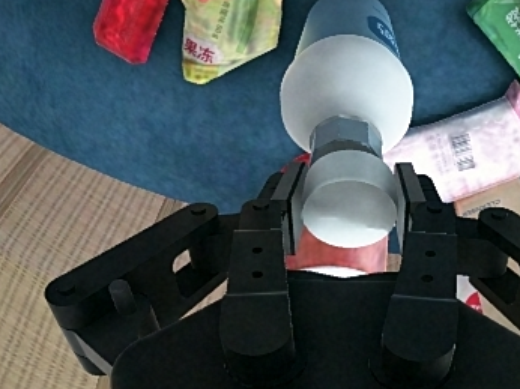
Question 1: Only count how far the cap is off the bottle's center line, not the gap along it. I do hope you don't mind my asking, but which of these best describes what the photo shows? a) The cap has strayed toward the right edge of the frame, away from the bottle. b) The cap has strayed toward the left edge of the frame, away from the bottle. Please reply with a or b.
a
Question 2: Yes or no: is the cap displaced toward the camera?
No
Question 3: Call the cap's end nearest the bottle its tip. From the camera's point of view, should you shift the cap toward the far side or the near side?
The near side
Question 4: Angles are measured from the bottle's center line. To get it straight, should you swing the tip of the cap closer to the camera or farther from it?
closer
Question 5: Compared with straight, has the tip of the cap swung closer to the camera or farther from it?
farther
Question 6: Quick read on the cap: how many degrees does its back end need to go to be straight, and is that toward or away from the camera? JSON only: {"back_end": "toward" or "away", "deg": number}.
{"back_end": "away", "deg": 6}
